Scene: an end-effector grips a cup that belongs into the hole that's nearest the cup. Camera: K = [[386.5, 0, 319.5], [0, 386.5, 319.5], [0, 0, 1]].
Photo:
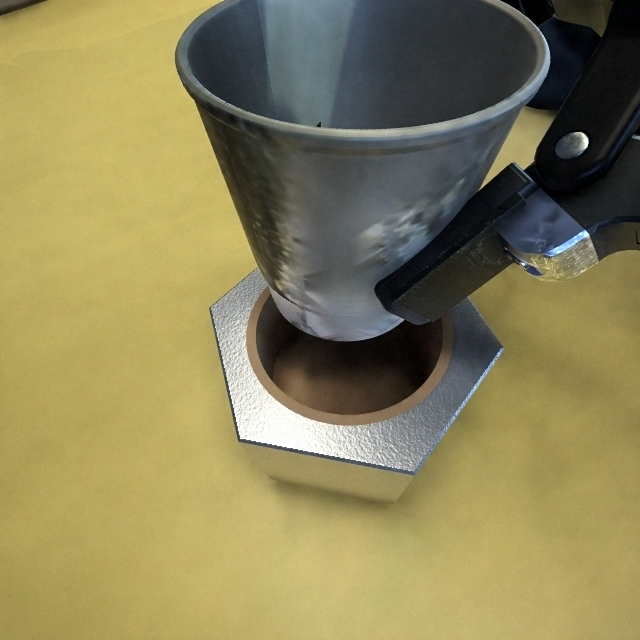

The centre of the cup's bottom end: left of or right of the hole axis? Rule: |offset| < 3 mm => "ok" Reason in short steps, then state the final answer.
Leading end at (344, 282), hole at (347, 326)
Gap along the axis ≈ 6.4 mm
Pushed straight in, it lands at (344, 293)
Its miss has a component of 3.4 px left
Scale that way ≈ 2.95 px/mm
Offset = 3.4 / 2.95 = 1.2 mm
So: ok
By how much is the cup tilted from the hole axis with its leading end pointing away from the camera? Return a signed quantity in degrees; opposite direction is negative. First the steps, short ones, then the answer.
If it were straight, the cup would be seen about 38° from end-on
It's seen about 39° from end-on
Its rear end leans 39 - 38 = 1° away from the camera, so its leading end points towards the camera
So: -1
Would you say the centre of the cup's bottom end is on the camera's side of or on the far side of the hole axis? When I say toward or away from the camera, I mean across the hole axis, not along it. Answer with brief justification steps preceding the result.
Leading end at (344, 282), hole at (347, 326)
Gap along the axis ≈ 6.4 mm
Pushed straight in, it lands at (344, 293)
Its miss has a component of 32.3 px away from the camera
Scale that way ≈ 2.43 px/mm
Offset = 32.3 / 2.43 = 13.3 mm
So: Far side
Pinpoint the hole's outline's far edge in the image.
(347, 256)
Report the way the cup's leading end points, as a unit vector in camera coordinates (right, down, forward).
[0.01, 0.56, 0.83]
